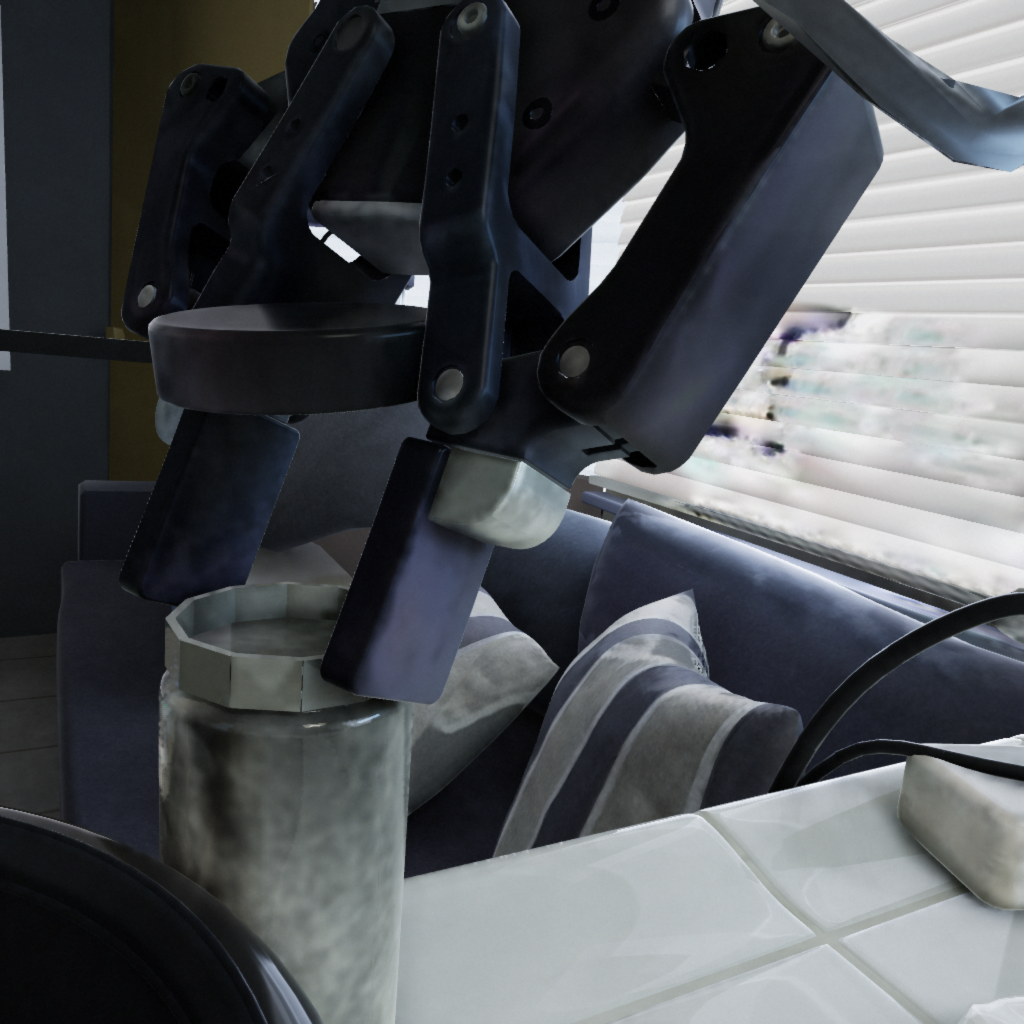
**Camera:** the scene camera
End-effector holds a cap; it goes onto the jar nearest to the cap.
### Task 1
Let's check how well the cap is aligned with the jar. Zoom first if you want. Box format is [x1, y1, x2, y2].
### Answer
[30, 260, 510, 740]
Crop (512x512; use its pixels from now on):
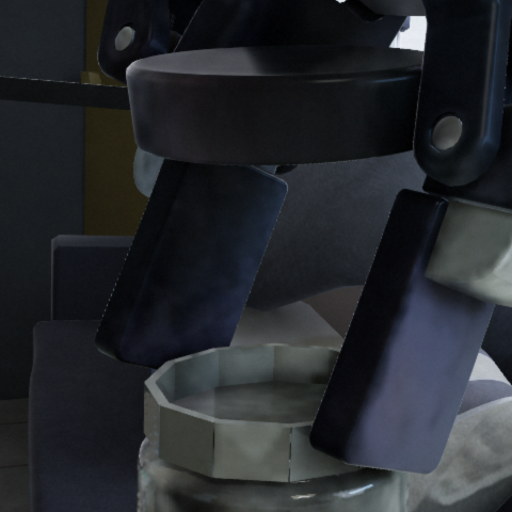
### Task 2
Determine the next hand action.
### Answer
Tilt the cap's top 6° right and 6° away from the camera, pivoting on its bottom. Move the cap 1.0 mm left and 3.1 mm toward the camera. Then push it straight on.
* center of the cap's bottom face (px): [297, 134]
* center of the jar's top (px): [281, 380]
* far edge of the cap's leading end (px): [296, 111]
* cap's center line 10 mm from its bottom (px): [292, 65]
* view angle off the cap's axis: 80°
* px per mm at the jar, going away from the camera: 2.1
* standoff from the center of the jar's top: 37.1 mm
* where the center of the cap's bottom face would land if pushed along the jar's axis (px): [287, 373]
